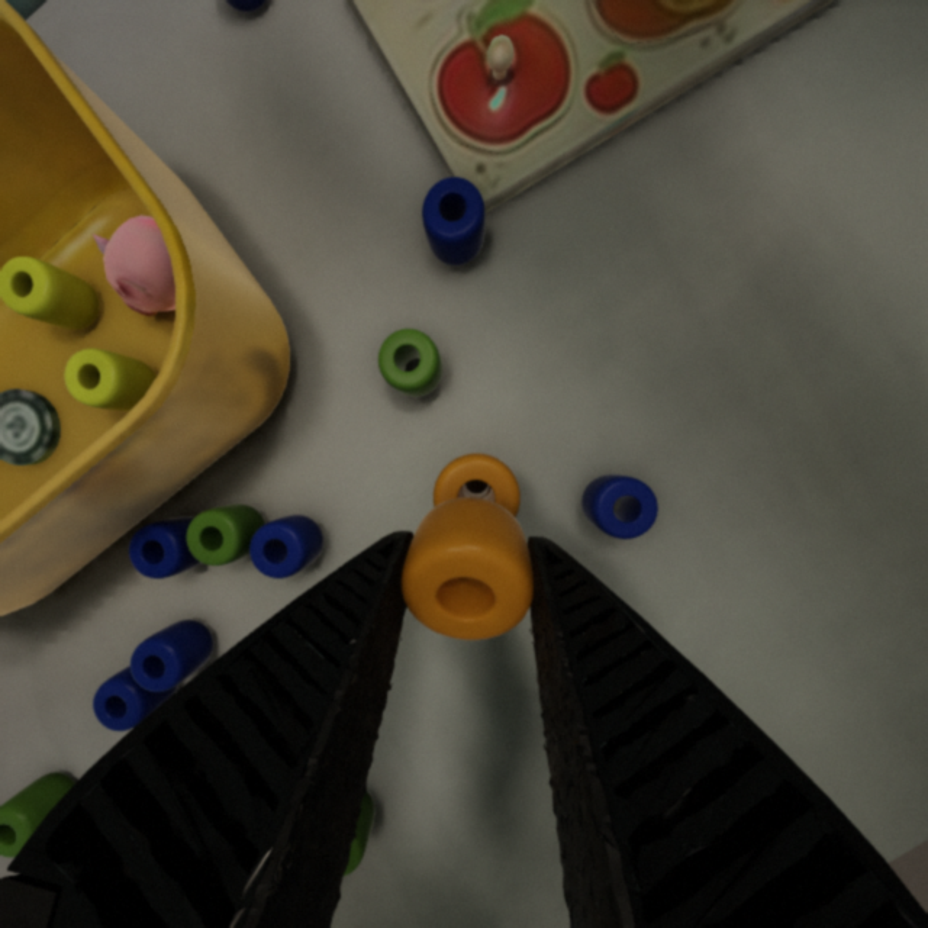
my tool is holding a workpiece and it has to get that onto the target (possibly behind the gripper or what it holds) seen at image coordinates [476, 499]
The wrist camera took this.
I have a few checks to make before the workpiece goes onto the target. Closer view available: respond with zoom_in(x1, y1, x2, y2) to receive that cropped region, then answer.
zoom_in(330, 370, 600, 640)
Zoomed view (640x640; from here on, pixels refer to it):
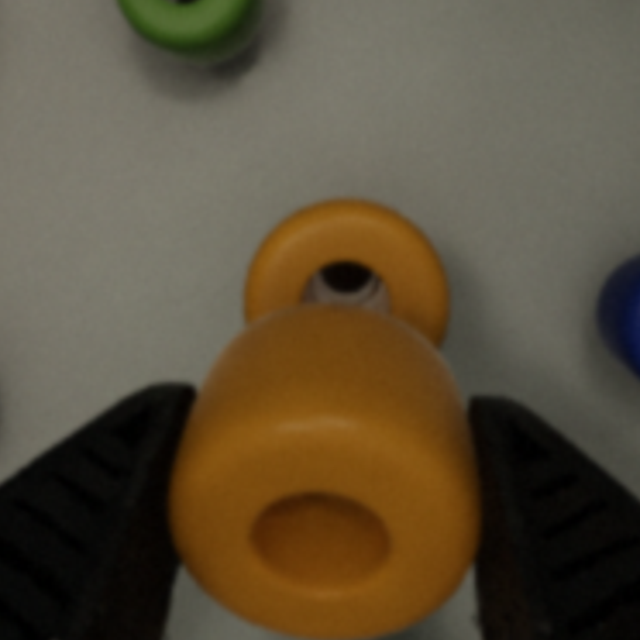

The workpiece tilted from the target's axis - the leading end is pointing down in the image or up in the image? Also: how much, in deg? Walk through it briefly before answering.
Leading end at (332, 399)
10 mm back along its center line: (326, 467)
If it were straight, that would be at (328, 431)
The difference has a component of 38.9 px down in the image
At about 10.33 px/mm, that's 38.9 / 10.33 = 3.8 mm
Its tail end leans asin(3.8 / 10) = 22° that way, so its leading end points up in the image
Answer: 22° up

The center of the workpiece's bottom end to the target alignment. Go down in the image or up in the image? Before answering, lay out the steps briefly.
Leading end at (332, 399), target at (345, 307)
Gap along the axis ≈ 12.9 mm
Pushed straight on, it lands at (336, 369)
Its miss has a component of 62.9 px down in the image
Scale that way ≈ 7.74 px/mm
Offset = 62.9 / 7.74 = 8.1 mm
Answer: Up

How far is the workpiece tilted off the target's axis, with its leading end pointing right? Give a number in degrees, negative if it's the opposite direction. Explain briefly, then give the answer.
Leading end at (332, 399)
10 mm back along its center line: (326, 467)
If it were straight, that would be at (328, 431)
The difference has a component of 1.8 px left
At about 10.46 px/mm, that's 1.8 / 10.46 = 0.2 mm
Its tail end leans asin(0.2 / 10) = 1° that way, so its leading end points right
Answer: 1

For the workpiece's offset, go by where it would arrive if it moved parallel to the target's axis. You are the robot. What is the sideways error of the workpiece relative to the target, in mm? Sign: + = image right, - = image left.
-1.2 mm

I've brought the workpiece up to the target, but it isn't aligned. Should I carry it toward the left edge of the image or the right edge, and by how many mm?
The right edge, 1.2 mm

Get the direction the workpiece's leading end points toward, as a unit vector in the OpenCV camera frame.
[0.07, -0.41, 0.91]
